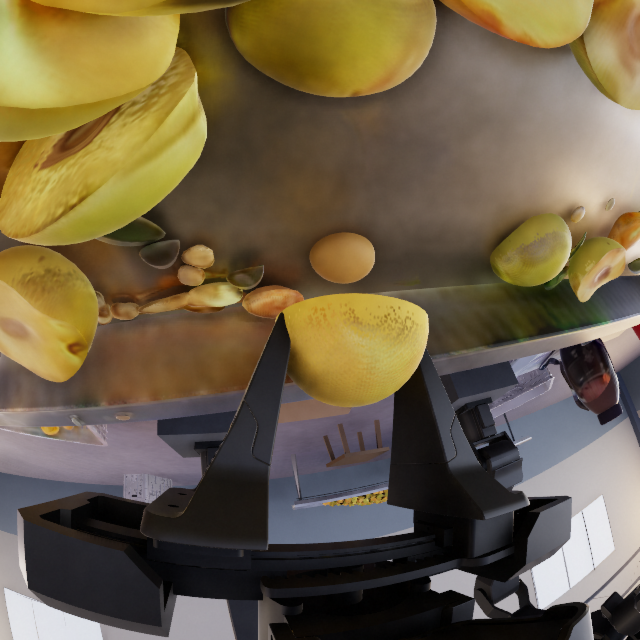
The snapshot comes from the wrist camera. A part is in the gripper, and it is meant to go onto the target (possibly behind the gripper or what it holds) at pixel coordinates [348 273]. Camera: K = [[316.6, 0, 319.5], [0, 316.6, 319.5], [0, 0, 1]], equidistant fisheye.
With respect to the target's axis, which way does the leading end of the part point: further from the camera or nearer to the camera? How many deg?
nearer, 10°
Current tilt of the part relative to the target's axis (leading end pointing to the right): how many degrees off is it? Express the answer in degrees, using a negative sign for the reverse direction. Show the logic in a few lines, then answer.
Leading end at [352, 327]
30 mm back along its center line: [349, 406]
If it were straight, that would be at [372, 400]
The difference has a component of 24.6 px to the left
At about 2.87 px/mm, that's 24.6 / 2.87 = 8.6 mm
Its rear end leans asin(8.6 / 30) = 17° that way, so its leading end points to the right
=> 17
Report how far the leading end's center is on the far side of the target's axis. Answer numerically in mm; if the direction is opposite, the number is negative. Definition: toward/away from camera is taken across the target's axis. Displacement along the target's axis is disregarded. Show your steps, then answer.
Leading end at [352, 327], target at [348, 273]
Gap along the axis ≈ 32.1 mm
Pushed straight on, it lands at [334, 267]
Its miss has a component of 9.9 px nearer to the camera
Scale that way ≈ 1.47 px/mm
Offset = 9.9 / 1.47 = 6.7 mm
=> -6.7
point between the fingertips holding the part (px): [349, 328]
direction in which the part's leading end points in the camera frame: [0.06, -0.93, 0.36]
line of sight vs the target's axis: 49°
